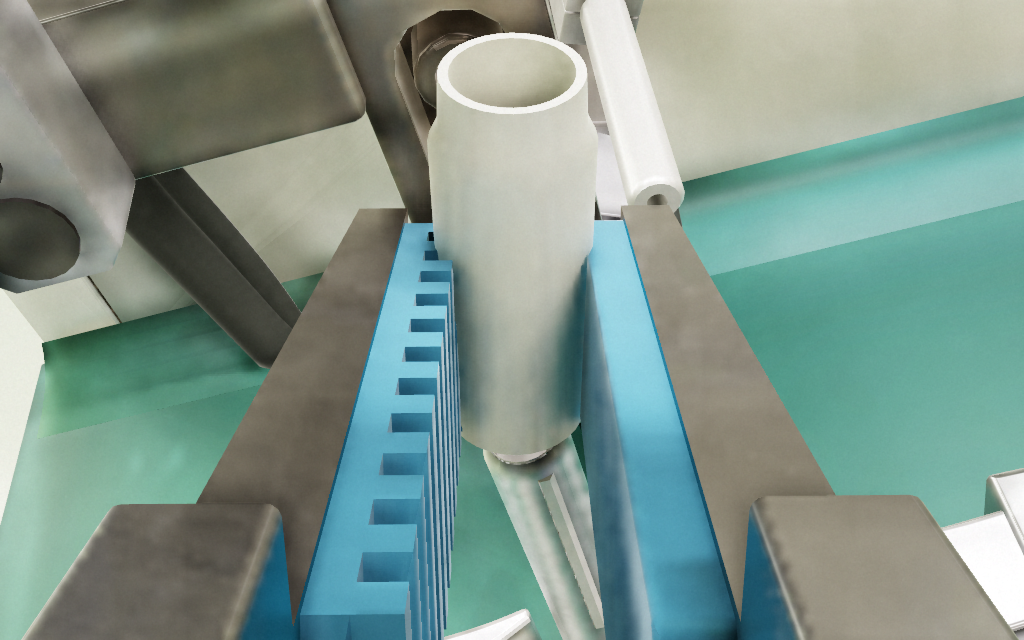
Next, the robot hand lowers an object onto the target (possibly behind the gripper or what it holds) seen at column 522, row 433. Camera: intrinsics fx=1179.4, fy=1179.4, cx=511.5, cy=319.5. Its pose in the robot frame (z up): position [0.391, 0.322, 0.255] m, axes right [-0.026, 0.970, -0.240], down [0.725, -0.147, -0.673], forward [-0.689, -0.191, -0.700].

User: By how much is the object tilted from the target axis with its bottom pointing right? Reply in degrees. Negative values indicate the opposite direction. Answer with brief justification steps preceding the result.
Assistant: Bottom at (515, 405)
30 mm back along its center line: (511, 78)
If it were straight, that would be at (399, 101)
The difference has a component of 113.1 px right
At about 16.25 px/mm, that's 113.1 / 16.25 = 7.0 mm
Its back end leans asin(7.0 / 30) = 13° that way, so its bottom points left
Answer: -13
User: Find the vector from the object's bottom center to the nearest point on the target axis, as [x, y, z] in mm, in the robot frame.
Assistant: [-0.2, -0.3, 0.0]
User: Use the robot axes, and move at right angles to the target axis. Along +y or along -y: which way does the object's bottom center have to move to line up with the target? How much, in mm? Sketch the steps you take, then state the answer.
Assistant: Move right ≈ -0.2 mm, along [-0.30, 0.95, 0.00]
Move to the far side ≈ 0.3 mm, along [-0.95, -0.30, 0.00]
y: -0.2 × 0.95 + 0.3 × -0.3 = -0.3 mm
Answer: -y, 0.3 mm
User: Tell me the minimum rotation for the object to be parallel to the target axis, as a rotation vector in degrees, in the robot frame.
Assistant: [13, 3, 0]
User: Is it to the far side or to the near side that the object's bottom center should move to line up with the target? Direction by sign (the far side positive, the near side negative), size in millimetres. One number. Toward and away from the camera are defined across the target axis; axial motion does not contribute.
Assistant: 0.3
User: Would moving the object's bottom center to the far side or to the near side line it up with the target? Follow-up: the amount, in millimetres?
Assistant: Far side, 0.3 mm
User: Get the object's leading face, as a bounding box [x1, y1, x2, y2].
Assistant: [446, 356, 584, 459]
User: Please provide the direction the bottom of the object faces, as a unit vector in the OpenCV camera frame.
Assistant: [0.01, 0.72, 0.69]
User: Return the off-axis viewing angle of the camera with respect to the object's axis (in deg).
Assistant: 42°
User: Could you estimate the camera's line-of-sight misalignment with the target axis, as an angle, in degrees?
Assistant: 40°
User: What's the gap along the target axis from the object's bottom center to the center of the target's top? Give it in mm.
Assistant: 3.9 mm
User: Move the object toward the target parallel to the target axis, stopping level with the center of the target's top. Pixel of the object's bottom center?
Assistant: (526, 434)
